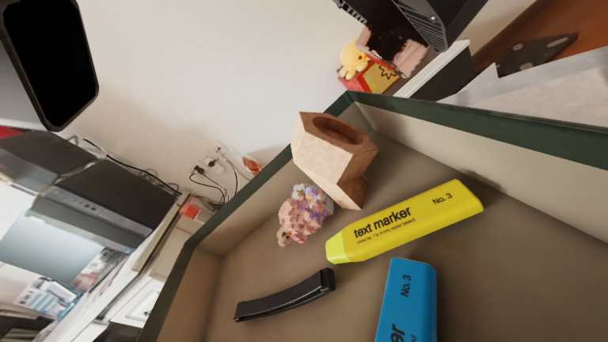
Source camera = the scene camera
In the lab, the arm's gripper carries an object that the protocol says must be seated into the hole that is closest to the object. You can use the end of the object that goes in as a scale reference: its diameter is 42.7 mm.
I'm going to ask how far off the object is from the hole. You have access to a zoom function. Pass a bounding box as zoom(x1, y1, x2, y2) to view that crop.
zoom(240, 30, 420, 210)
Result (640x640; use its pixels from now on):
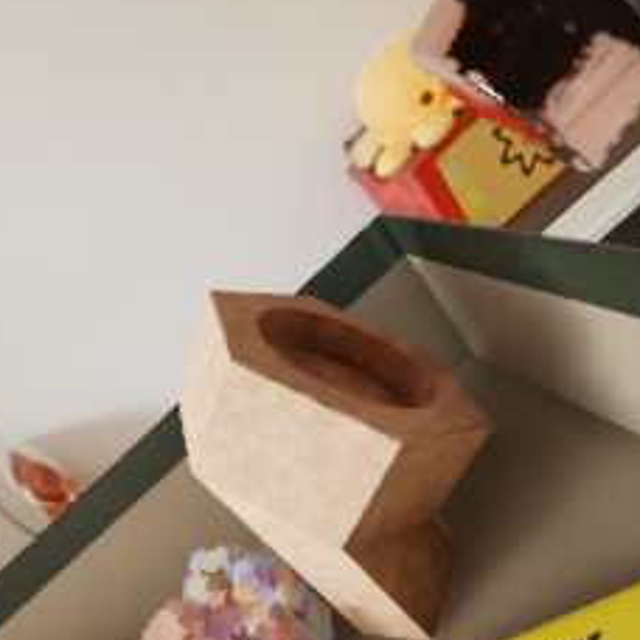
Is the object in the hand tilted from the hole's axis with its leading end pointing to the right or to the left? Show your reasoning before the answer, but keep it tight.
Leading end at (497, 115)
10 mm back along its center line: (533, 59)
If it were straight, that would be at (527, 55)
The difference has a component of 7.7 px to the right
At about 5.49 px/mm, that's 7.7 / 5.49 = 1.4 mm
Its back end leans asin(1.4 / 10) = 8° that way, so its leading end points to the left
Answer: Left
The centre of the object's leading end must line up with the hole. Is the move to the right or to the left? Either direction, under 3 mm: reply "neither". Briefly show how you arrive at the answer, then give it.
Leading end at (497, 115), hole at (347, 354)
Gap along the axis ≈ 53.2 mm
Pushed straight in, it lands at (374, 361)
Its miss has a component of 27.0 px to the right
Scale that way ≈ 4.26 px/mm
Offset = 27.0 / 4.26 = 6.3 mm
Answer: Left
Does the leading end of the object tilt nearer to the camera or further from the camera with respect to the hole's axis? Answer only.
Nearer
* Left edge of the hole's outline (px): (259, 314)
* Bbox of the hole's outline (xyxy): [256, 308, 437, 408]
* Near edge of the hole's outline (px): (330, 386)
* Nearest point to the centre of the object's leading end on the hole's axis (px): (466, 102)
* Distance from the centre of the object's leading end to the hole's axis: 7.2 mm
